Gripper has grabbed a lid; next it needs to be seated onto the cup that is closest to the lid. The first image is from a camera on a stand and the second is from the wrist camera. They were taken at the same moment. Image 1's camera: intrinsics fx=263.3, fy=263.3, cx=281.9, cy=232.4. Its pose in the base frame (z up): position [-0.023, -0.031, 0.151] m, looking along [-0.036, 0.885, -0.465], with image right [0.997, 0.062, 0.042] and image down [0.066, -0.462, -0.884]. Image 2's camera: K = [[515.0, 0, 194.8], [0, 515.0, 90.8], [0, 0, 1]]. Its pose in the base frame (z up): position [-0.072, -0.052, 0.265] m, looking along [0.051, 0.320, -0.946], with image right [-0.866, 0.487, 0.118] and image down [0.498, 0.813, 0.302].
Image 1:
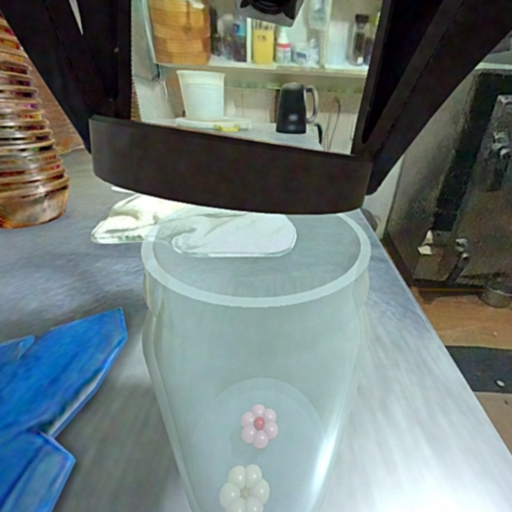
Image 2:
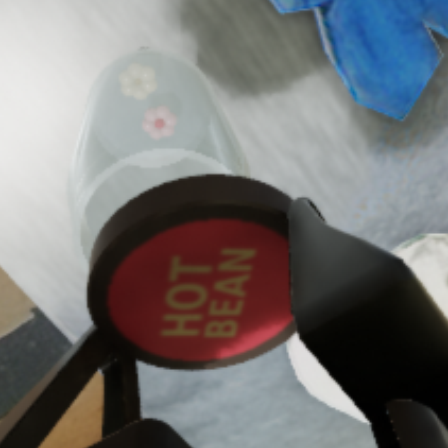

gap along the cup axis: 11 mm
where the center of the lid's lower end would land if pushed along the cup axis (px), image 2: (200, 244)
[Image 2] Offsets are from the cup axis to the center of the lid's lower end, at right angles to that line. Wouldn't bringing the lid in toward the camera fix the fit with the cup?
Yes
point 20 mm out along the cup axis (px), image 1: (260, 158)
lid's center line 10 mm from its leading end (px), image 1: (244, 144)
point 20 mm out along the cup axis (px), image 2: (169, 270)
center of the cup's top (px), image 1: (260, 230)
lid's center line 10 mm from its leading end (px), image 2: (208, 291)
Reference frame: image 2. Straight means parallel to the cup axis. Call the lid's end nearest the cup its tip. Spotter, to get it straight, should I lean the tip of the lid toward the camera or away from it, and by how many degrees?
Away from the camera, 10.4°
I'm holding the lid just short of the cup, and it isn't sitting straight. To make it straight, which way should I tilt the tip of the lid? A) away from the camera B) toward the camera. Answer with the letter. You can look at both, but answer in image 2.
A
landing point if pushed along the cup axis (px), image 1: (241, 213)
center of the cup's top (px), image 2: (165, 232)
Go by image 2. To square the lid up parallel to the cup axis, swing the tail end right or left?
right
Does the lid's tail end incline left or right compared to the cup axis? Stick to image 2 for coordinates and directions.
left
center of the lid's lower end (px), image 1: (240, 179)
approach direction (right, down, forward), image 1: [-0.04, 0.88, 0.46]
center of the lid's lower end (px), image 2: (204, 265)
